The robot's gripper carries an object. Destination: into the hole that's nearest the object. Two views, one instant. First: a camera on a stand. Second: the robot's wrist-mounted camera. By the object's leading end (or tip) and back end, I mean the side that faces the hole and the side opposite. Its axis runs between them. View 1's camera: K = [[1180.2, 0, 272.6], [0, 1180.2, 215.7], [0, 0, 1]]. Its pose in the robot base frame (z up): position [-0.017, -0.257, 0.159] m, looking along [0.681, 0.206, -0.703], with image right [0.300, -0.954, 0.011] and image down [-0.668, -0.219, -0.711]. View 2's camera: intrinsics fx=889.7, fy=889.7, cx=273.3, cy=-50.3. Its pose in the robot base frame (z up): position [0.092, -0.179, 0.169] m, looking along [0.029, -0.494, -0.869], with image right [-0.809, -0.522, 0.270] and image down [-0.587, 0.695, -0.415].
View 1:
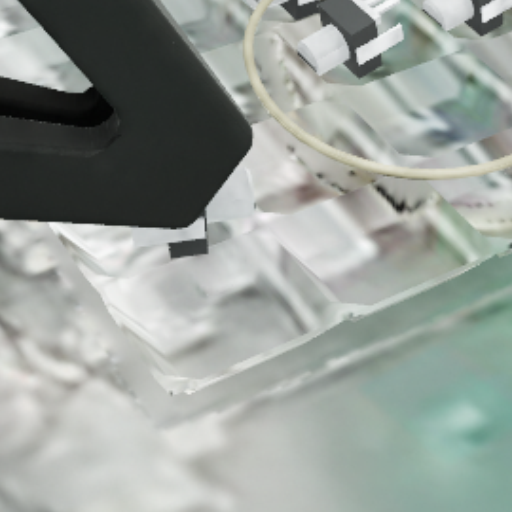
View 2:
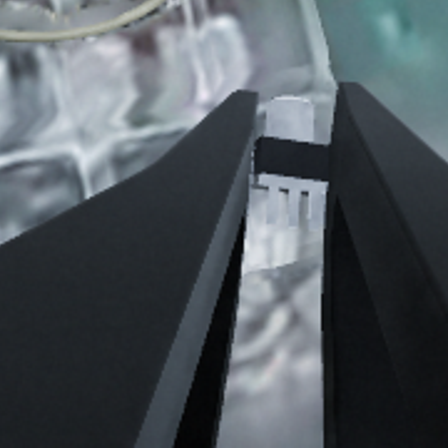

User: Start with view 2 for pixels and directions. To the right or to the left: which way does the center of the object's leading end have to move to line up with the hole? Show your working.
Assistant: Leading end at (276, 173), hole at (293, 165)
Gap along the axis ≈ 9.4 mm
Pushed straight in, it lands at (258, 186)
Its miss has a component of 35.6 px to the left
Scale that way ≈ 6.76 px/mm
Offset = 35.6 / 6.76 = 5.3 mm
=> Right
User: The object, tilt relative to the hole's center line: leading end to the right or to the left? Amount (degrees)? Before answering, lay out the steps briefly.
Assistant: Leading end at (276, 173)
10 mm back along its center line: (298, 158)
If it were straight, that would be at (298, 157)
The difference has a component of 0.2 px to the right
At about 7.84 px/mm, that's 0.2 / 7.84 = 0.0 mm
Its back end leans asin(0.0 / 10) = 0° that way
=> 0 deg
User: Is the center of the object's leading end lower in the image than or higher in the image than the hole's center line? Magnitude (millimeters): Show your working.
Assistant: Leading end at (276, 173), hole at (293, 165)
Gap along the axis ≈ 9.4 mm
Pushed straight in, it lands at (258, 186)
Its miss has a component of 23.1 px toward the bottom of the picture
Scale that way ≈ 7.09 px/mm
Offset = 23.1 / 7.09 = 3.3 mm
=> Lower, 3.3 mm
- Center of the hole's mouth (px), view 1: (221, 304)
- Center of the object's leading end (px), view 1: (183, 228)
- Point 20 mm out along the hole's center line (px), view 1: (217, 189)
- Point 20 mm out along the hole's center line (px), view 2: (340, 133)
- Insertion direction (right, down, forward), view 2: [-0.27, 0.41, 0.87]
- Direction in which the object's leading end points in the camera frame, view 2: [-0.27, 0.40, 0.87]
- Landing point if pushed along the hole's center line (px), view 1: (186, 279)
